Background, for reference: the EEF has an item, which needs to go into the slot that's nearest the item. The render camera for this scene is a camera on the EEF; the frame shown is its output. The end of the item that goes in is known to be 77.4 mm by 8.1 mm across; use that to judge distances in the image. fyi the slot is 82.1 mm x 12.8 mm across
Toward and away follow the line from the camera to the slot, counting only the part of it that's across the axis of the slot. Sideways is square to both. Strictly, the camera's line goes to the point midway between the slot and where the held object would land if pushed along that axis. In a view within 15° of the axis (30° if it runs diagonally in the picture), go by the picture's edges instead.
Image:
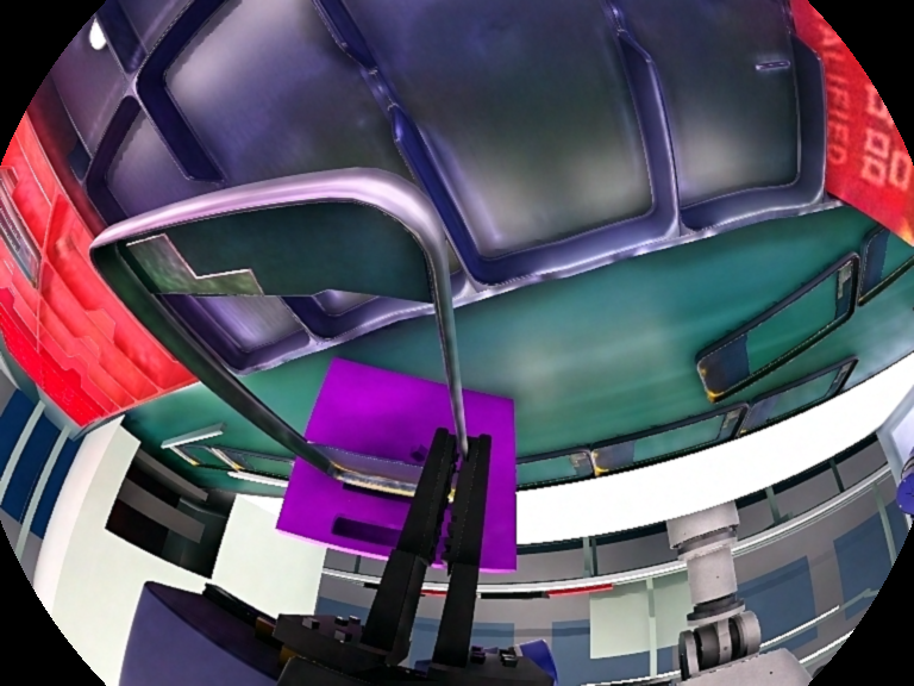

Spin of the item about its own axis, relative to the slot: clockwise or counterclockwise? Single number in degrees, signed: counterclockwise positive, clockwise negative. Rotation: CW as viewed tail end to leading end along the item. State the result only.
-4
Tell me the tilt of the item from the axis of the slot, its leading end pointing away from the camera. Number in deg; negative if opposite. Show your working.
Leading end at (401, 488)
50 mm back along its center line: (375, 463)
If it were straight, that would be at (418, 451)
The difference has a component of 28.0 px closer to the camera
At about 2.19 px/mm, that's 28.0 / 2.19 = 12.8 mm
Its tail end leans asin(12.8 / 50) = 15° that way, so its leading end points farther from the camera
So: 15
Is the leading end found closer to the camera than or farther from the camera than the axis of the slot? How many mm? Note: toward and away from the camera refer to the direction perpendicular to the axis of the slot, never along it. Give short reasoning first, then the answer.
Leading end at (401, 488), slot at (413, 493)
Gap along the axis ≈ 10.1 mm
Pushed straight in, it lands at (399, 493)
Its miss has a component of 6.2 px closer to the camera
Scale that way ≈ 1.61 px/mm
Offset = 6.2 / 1.61 = 3.9 mm
So: Closer, 3.9 mm
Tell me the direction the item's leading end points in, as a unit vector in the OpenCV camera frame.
[0.06, 0.58, 0.81]
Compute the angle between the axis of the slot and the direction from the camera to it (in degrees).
20°
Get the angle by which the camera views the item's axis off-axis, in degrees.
17°
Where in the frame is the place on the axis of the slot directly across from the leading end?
(416, 488)
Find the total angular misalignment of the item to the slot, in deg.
21°
